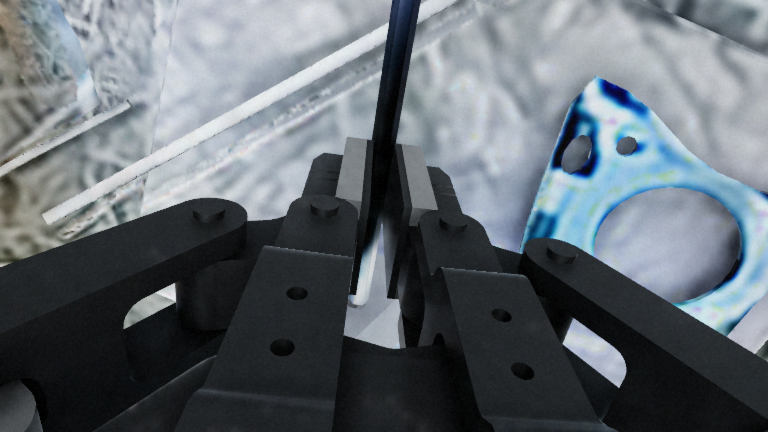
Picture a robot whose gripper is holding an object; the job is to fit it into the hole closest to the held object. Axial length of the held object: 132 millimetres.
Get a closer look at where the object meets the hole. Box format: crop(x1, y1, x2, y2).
crop(280, 200, 440, 360)
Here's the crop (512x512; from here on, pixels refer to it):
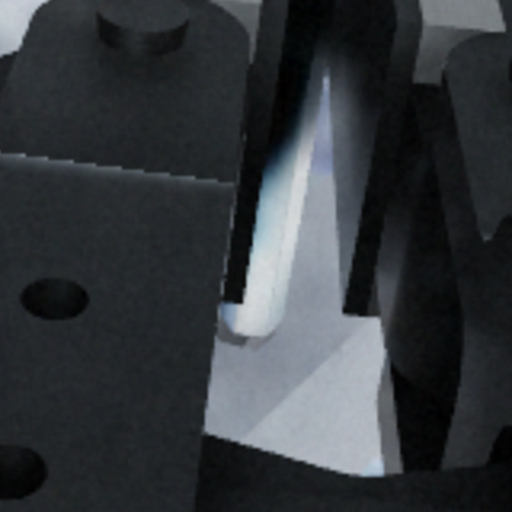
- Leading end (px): (250, 316)
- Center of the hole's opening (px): (239, 324)
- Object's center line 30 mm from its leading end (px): (293, 55)
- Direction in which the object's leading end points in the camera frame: [-0.15, 0.83, 0.55]
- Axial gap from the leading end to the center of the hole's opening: 5.6 mm
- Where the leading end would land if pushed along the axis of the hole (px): (234, 359)
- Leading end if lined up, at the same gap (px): (255, 282)
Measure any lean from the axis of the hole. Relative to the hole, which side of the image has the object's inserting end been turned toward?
Right
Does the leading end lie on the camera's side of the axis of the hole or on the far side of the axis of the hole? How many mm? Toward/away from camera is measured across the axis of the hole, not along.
Camera's side, 5.2 mm
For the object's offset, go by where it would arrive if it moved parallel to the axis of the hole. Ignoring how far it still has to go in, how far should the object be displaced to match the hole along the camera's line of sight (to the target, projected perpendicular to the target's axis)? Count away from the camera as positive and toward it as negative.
+5.2 mm
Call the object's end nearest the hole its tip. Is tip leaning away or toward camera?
away
